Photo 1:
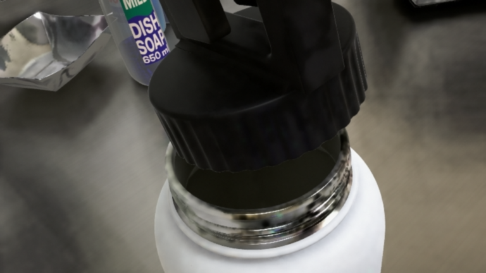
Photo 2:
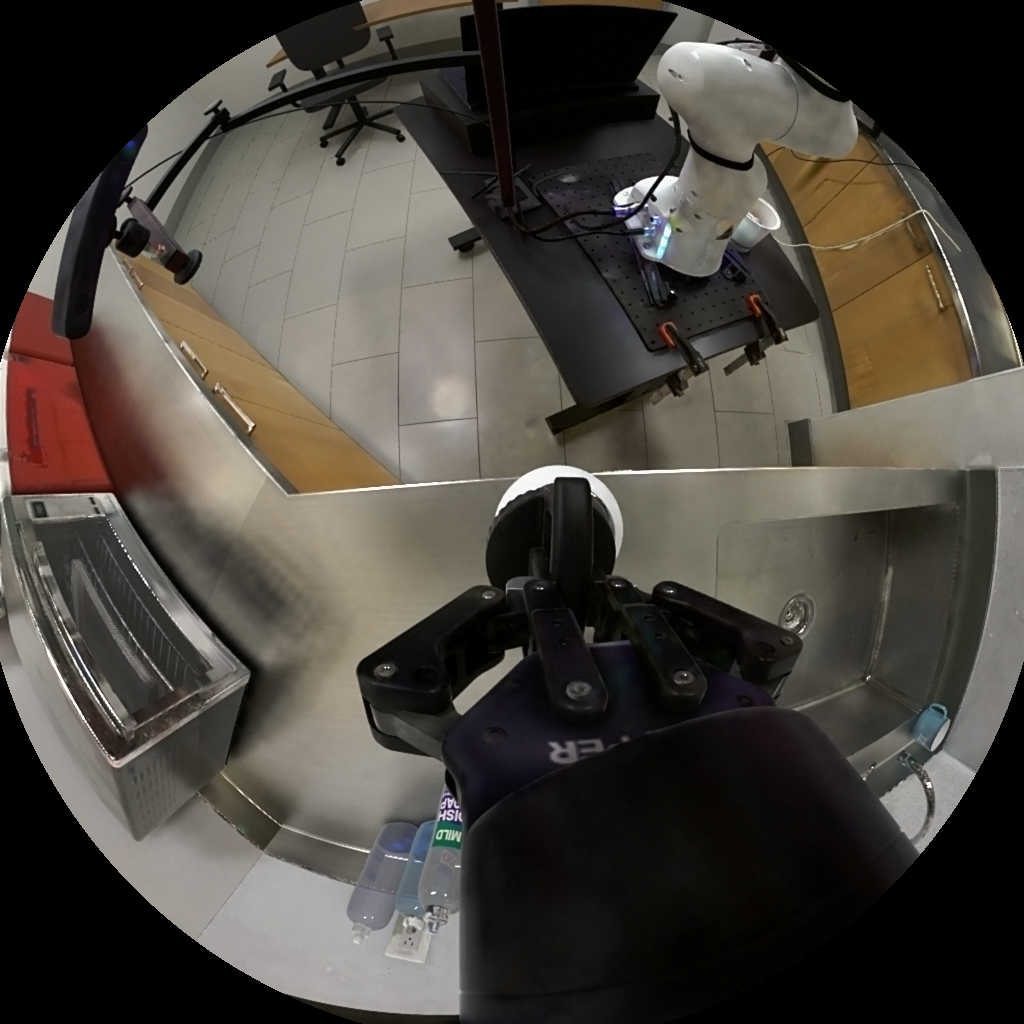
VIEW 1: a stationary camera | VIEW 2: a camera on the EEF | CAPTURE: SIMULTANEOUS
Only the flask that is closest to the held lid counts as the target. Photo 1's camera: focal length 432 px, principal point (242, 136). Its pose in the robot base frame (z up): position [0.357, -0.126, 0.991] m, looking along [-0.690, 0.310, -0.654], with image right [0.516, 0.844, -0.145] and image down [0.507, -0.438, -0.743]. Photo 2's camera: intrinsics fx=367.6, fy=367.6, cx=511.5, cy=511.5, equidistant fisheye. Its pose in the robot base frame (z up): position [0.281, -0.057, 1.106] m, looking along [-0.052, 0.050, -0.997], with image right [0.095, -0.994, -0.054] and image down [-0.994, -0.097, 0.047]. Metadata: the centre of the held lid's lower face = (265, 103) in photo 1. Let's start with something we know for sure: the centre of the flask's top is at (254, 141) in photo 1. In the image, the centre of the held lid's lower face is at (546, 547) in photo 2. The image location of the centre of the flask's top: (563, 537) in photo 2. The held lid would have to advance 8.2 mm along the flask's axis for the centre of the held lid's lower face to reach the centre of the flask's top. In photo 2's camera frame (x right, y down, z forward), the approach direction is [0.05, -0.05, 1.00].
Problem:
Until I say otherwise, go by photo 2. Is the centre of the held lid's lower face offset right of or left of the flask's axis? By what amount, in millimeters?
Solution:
Left, 10.1 mm
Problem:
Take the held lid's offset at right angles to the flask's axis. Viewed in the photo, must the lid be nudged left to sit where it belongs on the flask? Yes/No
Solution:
No
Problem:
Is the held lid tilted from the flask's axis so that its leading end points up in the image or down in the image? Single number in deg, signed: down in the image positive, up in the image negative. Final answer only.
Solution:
-9
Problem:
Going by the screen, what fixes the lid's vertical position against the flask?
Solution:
Bring it higher
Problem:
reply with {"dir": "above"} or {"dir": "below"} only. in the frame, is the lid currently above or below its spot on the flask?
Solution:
{"dir": "below"}
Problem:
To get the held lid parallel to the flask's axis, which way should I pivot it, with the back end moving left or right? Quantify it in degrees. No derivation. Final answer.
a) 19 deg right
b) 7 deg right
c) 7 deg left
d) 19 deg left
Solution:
c
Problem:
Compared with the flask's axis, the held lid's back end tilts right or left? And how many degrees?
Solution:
Right, 7 deg
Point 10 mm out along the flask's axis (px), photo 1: (250, 119)
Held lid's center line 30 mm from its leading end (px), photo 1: (235, 26)
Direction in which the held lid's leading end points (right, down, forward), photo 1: [0.34, 0.74, 0.58]
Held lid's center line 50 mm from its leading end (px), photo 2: (565, 581)
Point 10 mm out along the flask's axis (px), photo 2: (565, 539)
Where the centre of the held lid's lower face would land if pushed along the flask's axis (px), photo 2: (546, 545)
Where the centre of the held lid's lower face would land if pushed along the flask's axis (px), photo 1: (268, 121)
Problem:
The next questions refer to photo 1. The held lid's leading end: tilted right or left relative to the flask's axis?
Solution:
Right
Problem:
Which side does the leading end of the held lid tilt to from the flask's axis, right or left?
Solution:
Right
